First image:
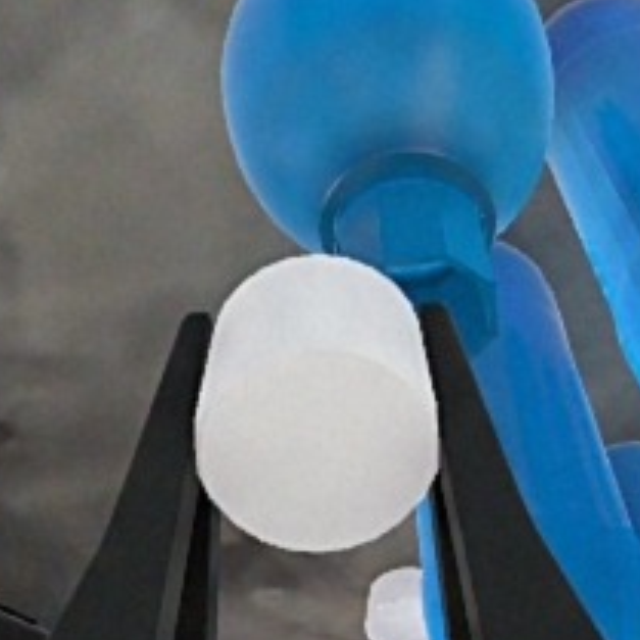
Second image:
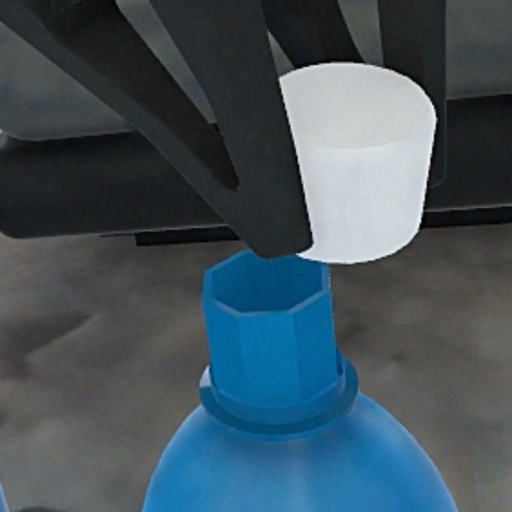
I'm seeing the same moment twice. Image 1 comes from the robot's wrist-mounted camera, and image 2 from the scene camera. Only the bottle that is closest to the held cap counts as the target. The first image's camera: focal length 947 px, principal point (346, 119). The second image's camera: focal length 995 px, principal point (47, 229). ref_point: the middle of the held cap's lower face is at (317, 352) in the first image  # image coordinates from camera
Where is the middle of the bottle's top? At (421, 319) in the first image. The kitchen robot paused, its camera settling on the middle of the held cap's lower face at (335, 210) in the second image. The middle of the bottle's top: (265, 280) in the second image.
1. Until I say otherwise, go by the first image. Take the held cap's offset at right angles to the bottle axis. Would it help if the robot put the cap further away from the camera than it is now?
Yes
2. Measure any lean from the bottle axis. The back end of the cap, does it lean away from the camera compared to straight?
No
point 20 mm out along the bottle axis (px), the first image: (435, 414)
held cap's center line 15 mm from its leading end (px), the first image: (318, 411)
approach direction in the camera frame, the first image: [-0.03, -0.46, 0.89]
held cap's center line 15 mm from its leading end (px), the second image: (340, 145)
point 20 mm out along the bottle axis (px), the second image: (254, 188)
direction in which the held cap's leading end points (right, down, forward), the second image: [0.11, 0.77, 0.62]
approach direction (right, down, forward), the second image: [0.20, 0.86, 0.46]
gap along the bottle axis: 10 mm
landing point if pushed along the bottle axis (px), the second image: (338, 253)
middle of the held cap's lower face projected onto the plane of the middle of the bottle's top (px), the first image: (317, 310)
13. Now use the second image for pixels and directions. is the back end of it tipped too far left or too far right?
right
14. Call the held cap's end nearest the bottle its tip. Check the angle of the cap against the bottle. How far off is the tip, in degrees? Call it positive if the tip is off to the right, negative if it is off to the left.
-7°
